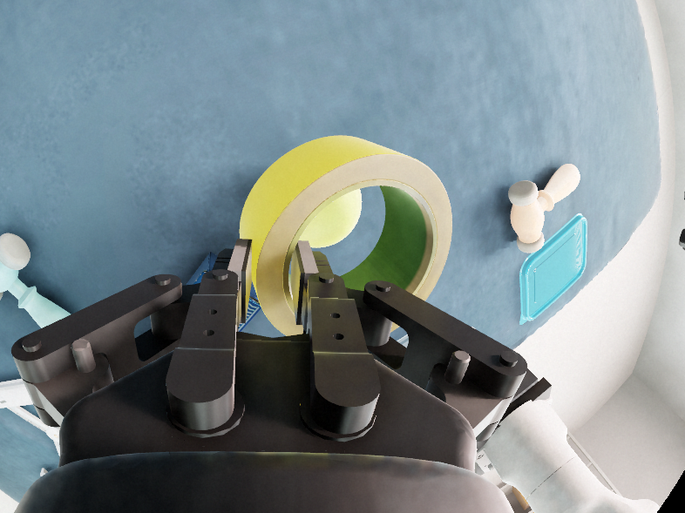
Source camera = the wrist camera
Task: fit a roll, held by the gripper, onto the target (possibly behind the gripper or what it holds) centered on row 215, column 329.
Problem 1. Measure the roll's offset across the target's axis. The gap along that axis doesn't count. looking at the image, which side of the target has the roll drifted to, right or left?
left

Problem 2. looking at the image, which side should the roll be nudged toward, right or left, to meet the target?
right

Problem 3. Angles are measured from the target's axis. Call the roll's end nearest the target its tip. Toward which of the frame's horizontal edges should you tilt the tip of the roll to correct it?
Toward the bottom edge

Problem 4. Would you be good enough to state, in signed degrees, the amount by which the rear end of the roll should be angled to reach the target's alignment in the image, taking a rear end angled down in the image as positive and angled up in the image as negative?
-4°

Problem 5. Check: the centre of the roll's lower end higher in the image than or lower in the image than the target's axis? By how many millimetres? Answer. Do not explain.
0 mm

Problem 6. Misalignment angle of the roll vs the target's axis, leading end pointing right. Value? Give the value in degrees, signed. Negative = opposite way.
-5

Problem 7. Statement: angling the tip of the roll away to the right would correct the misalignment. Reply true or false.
true

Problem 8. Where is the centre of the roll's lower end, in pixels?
(329, 223)

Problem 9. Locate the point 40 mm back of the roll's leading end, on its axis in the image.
(359, 255)

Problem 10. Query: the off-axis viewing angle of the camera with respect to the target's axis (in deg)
24°

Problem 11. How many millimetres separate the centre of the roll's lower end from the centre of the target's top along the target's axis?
17 mm

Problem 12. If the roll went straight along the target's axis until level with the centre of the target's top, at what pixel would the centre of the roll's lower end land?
(321, 215)

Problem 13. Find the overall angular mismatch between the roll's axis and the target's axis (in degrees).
6°
